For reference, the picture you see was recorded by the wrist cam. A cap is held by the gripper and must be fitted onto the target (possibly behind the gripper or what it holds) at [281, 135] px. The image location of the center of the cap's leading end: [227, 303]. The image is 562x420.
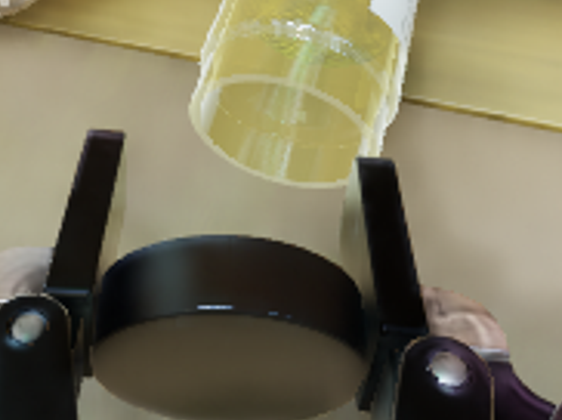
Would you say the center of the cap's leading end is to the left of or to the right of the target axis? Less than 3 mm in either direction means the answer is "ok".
ok
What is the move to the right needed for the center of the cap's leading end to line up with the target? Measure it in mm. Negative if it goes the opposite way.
0.7
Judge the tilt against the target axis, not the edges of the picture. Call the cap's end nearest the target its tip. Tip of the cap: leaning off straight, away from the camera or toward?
Away
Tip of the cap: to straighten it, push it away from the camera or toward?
Toward
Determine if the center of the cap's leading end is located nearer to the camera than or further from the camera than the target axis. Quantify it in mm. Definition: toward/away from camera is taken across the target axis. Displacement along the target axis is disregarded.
2.7 mm nearer
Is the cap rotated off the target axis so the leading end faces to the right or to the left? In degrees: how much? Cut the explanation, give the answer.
15° left
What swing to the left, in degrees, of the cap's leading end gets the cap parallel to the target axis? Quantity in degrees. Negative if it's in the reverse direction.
-15
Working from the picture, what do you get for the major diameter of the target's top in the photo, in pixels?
195
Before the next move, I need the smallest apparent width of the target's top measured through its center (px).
101
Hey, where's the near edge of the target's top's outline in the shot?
[297, 81]
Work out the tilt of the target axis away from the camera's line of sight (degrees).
58
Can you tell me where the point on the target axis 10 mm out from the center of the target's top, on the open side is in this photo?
[268, 178]
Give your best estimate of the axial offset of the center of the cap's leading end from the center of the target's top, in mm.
36.3
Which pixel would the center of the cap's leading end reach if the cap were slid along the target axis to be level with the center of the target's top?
[279, 127]
